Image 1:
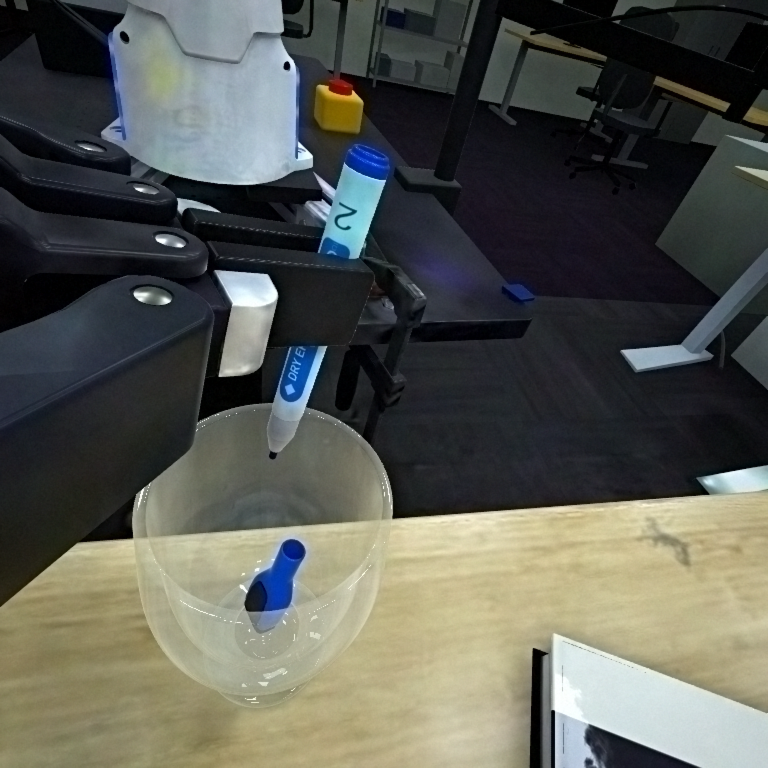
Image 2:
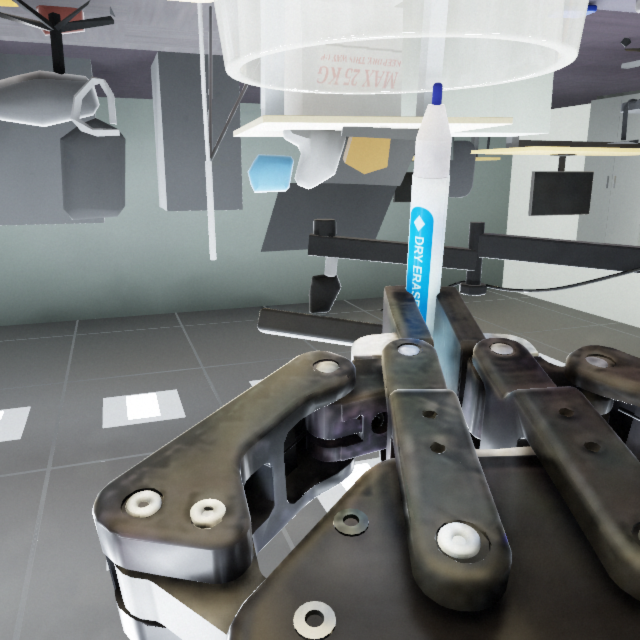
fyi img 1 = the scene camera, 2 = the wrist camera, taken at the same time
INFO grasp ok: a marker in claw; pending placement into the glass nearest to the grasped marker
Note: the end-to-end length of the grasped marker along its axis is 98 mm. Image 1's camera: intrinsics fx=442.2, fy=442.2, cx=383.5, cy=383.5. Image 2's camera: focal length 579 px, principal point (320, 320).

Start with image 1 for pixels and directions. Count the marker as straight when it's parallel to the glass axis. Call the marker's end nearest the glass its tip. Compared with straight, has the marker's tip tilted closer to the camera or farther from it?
Closer to the camera.
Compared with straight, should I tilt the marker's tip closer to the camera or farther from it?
Farther from the camera.
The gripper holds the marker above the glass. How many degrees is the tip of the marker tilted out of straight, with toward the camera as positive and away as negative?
+4°
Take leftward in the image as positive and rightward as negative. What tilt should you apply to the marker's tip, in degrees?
-11°
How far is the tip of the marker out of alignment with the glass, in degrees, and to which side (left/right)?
11 degrees, left
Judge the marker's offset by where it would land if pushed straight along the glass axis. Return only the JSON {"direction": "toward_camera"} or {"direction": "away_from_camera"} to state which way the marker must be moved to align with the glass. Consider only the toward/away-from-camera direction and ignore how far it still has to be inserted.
{"direction": "toward_camera"}
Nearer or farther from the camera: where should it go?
nearer
